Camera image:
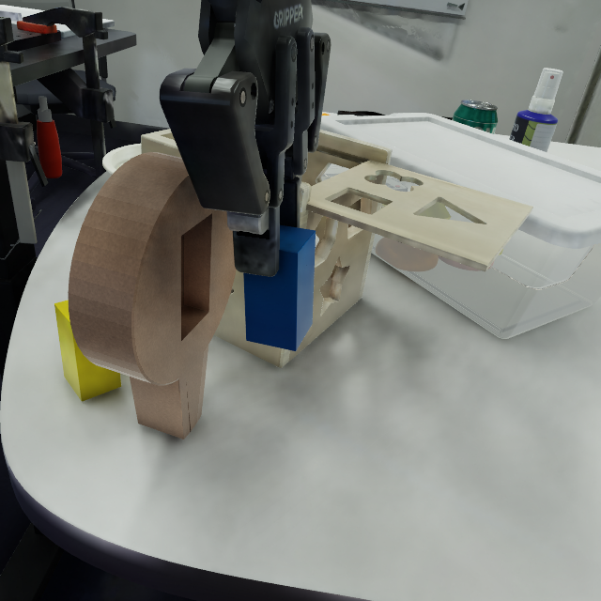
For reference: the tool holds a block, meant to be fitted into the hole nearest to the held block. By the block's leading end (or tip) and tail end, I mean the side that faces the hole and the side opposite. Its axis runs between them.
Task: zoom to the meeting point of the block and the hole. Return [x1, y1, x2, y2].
[130, 120, 380, 370]
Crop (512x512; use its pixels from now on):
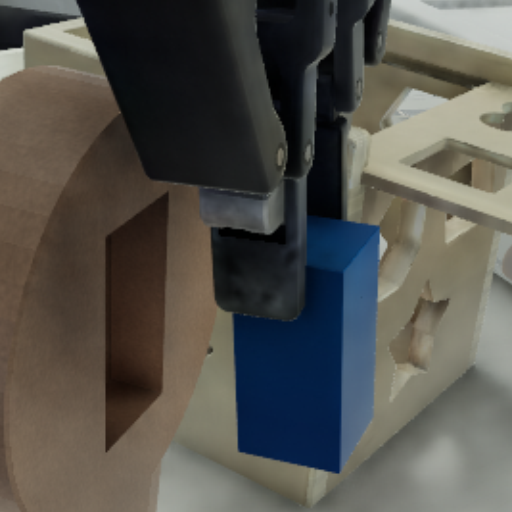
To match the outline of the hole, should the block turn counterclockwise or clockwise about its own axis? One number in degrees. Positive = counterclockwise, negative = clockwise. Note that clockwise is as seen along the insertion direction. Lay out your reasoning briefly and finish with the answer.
Across its leading end, its midline runs from [253, 229] to [258, 424]
Matched to the hole, that would run from [254, 229] to [257, 425]
So it's rolled about 1° counterclockwise
Final answer: -1
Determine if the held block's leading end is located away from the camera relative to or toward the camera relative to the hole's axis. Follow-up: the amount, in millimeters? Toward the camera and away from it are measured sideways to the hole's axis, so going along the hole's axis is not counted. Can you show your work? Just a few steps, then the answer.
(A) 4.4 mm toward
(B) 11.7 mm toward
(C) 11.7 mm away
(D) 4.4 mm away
Leading end at [256, 332], hole at [136, 323]
Gap along the axis ≈ 28.3 mm
Pushed straight in, it lands at [159, 306]
Its miss has a component of 17.5 px away from the camera
Scale that way ≈ 1.49 px/mm
Offset = 17.5 / 1.49 = 11.7 mm
Final answer: C
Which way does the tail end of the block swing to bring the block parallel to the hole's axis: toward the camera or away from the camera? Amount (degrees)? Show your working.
Leading end at [256, 332]
20 mm back along its center line: [326, 345]
If it were straight, that would be at [326, 351]
The difference has a component of 1.1 px toward the camera
At about 0.9 px/mm, that's 1.1 / 0.9 = 1.2 mm
Its tail end leans asin(1.2 / 20) = 3° that way, so its leading end points away from the camera
Final answer: Away, 3°
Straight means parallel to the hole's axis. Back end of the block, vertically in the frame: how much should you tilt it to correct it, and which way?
4°, down
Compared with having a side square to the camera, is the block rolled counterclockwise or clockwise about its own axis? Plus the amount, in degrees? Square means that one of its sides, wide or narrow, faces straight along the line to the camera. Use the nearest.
Counterclockwise, 31°
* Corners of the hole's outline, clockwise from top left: [105, 236], [168, 190], [162, 393], [105, 453]
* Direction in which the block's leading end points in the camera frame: [-0.95, -0.18, 0.27]
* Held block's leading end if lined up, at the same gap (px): [236, 350]
